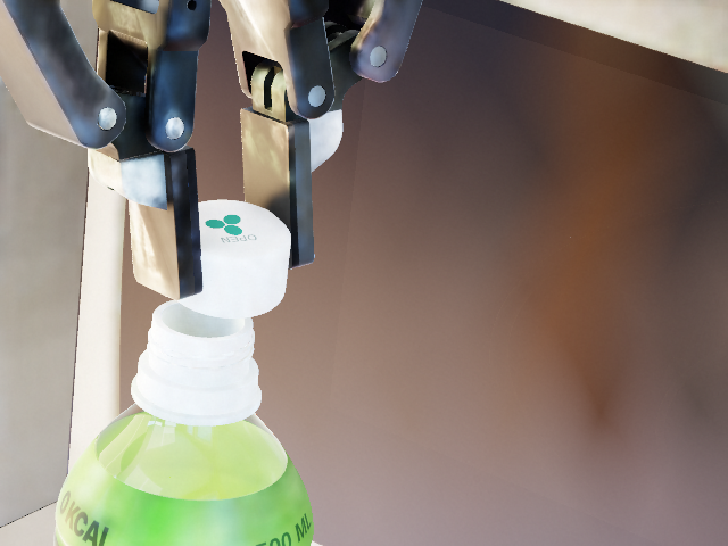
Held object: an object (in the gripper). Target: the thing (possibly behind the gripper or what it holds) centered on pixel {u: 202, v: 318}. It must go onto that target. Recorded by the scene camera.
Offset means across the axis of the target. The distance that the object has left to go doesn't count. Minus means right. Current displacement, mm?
-5 mm

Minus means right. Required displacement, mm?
5 mm

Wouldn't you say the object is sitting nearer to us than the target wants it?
No

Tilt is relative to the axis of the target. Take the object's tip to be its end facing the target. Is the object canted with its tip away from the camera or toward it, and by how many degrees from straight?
Tip away from the camera, 7.3°

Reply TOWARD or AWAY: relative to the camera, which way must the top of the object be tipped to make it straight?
AWAY
